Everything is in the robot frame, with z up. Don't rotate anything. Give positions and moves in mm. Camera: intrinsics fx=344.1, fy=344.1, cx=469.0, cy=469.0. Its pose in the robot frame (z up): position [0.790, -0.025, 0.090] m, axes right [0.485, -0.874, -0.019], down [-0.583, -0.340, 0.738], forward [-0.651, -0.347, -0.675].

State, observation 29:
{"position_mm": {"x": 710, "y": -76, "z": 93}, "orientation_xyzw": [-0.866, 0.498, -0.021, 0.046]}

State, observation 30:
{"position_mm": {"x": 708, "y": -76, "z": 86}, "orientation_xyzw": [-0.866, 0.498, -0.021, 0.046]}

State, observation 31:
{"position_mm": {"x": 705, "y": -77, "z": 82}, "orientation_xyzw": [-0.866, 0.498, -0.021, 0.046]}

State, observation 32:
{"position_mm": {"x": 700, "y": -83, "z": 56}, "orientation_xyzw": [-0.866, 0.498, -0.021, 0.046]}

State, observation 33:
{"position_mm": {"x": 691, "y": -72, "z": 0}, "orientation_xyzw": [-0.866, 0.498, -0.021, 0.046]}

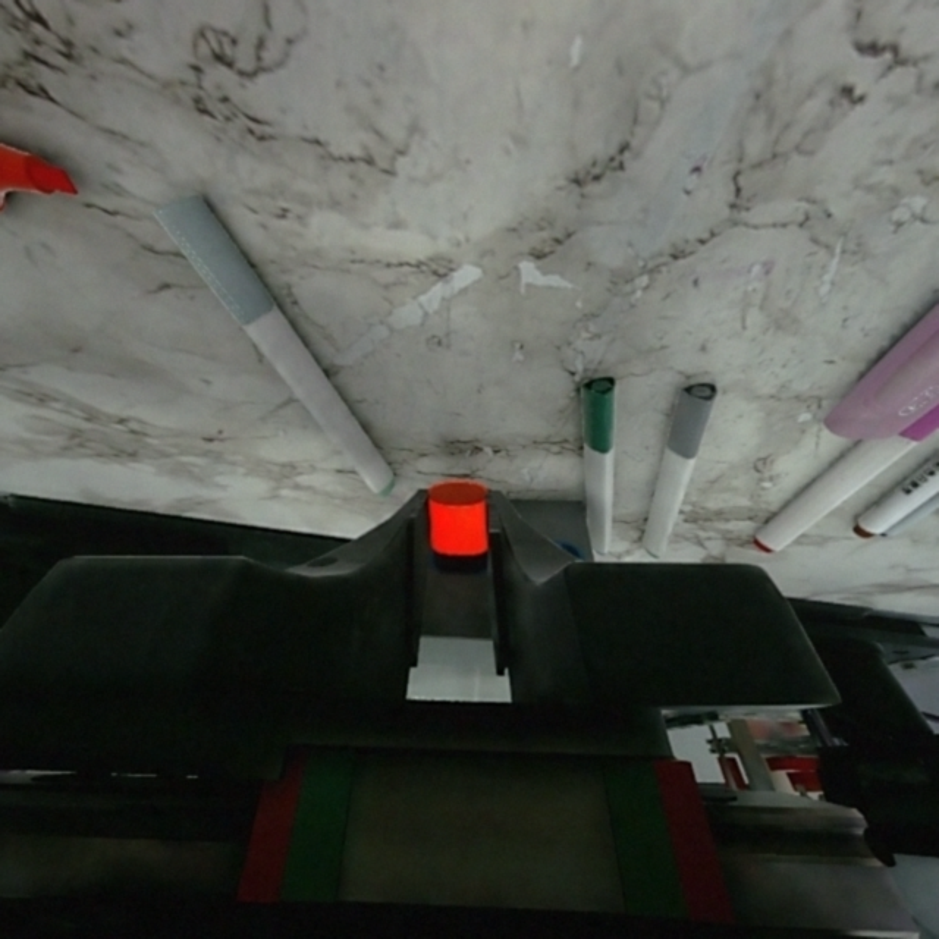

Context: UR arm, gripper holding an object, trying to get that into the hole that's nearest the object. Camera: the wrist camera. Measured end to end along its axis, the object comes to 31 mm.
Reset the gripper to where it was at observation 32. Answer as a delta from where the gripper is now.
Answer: {"x": 9, "y": -11, "z": 56}
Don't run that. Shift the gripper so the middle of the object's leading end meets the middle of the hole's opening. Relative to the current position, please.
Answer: {"x": -7, "y": -5, "z": 4}
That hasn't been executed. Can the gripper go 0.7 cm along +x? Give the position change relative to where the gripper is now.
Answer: {"x": 7, "y": 0, "z": 0}
